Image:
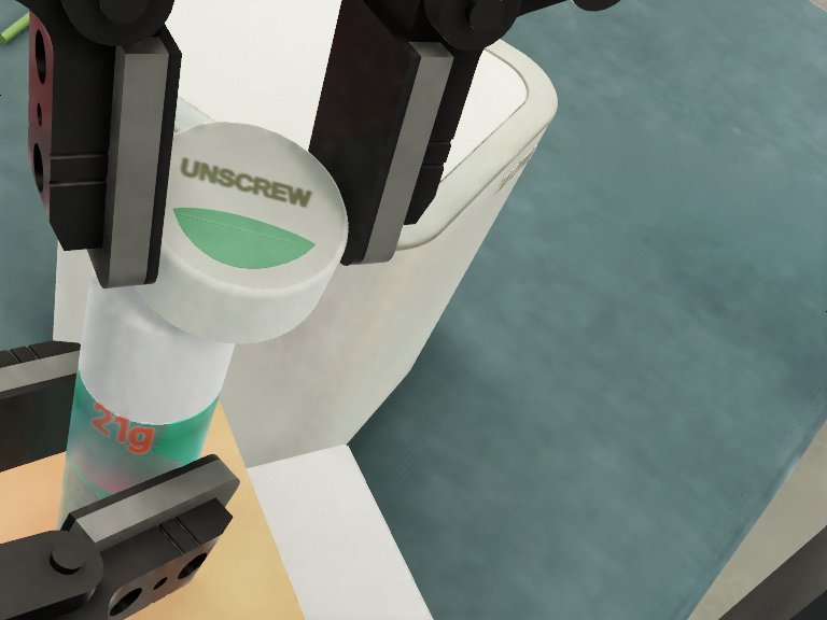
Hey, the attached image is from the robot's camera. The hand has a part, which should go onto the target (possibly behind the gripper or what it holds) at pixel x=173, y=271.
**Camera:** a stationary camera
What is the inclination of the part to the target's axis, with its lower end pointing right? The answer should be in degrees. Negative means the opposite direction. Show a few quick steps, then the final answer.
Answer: Lower end at [226, 254]
10 mm back along its center line: [242, 217]
If it were straight, that would be at [238, 208]
The difference has a component of 5.5 px right
At about 6.89 px/mm, that's 5.5 / 6.89 = 0.8 mm
Its top leans asin(0.8 / 10) = 5° that way, so its lower end points left
So: -5

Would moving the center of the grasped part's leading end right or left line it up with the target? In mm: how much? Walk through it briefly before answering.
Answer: Lower end at [226, 254], target at [173, 271]
Gap along the axis ≈ 5.0 mm
Pushed straight on, it lands at [220, 276]
Its miss has a component of 46.8 px right
Scale that way ≈ 6.51 px/mm
Offset = 46.8 / 6.51 = 7.2 mm
So: left, 7.2 mm

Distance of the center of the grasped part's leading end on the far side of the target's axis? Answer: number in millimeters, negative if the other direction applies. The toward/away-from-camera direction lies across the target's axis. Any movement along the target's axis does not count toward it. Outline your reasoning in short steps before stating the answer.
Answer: Lower end at [226, 254], target at [173, 271]
Gap along the axis ≈ 5.0 mm
Pushed straight on, it lands at [220, 276]
Its miss has a component of 6.2 px farther from the camera
Scale that way ≈ 4.65 px/mm
Offset = 6.2 / 4.65 = 1.3 mm
So: 1.3

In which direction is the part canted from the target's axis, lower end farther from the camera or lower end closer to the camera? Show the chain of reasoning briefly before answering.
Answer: If it were straight, the part would be seen about 45° from end-on
It's seen about 36° from end-on
Its top leans 45 - 36 = 9° closer to the camera, so its lower end points farther from the camera
So: farther

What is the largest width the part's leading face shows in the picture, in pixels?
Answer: 208 px

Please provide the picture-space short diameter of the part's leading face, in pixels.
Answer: 165 px

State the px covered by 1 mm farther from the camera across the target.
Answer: 4.7

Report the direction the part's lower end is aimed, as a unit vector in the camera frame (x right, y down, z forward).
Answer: [-0.37, 0.50, 0.78]

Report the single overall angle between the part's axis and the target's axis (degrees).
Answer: 10°
